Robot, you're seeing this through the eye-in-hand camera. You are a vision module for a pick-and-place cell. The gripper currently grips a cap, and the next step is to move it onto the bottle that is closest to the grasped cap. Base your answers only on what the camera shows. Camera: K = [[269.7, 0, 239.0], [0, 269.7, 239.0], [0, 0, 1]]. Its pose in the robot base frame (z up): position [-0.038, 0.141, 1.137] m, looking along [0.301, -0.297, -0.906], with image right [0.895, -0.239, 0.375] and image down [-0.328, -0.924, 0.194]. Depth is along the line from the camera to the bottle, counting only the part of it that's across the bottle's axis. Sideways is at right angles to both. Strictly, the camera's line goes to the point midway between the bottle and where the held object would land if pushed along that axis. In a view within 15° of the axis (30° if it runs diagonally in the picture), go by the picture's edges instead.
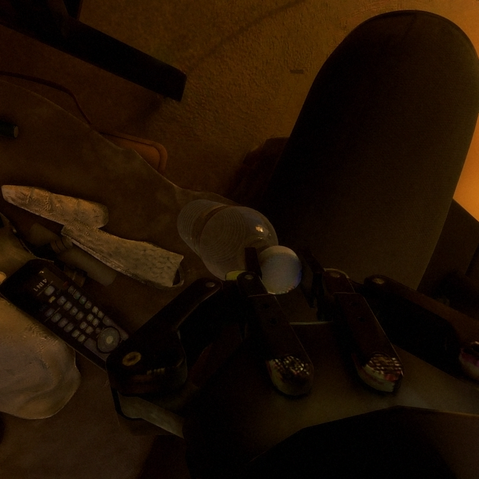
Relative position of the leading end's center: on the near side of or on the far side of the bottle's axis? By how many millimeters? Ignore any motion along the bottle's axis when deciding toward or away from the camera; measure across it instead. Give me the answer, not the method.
0.1 mm to the near side
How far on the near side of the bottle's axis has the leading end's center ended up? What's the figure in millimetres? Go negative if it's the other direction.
0.1
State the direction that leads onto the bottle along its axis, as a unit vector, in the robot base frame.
[0.00, 0.00, -1.00]
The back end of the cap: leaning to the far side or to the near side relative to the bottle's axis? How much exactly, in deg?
13° to the near side
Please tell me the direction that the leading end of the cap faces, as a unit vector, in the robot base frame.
[0.35, 0.04, -0.93]
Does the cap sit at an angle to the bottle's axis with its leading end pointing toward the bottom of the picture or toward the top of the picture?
up
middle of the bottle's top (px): (264, 259)
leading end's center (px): (276, 266)
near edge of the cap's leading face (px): (258, 254)
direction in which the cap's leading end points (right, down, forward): [-0.04, -0.34, 0.94]
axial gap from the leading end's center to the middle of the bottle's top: 17.1 mm
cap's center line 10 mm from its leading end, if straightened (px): (285, 271)
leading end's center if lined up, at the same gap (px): (276, 266)
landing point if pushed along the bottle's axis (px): (264, 259)
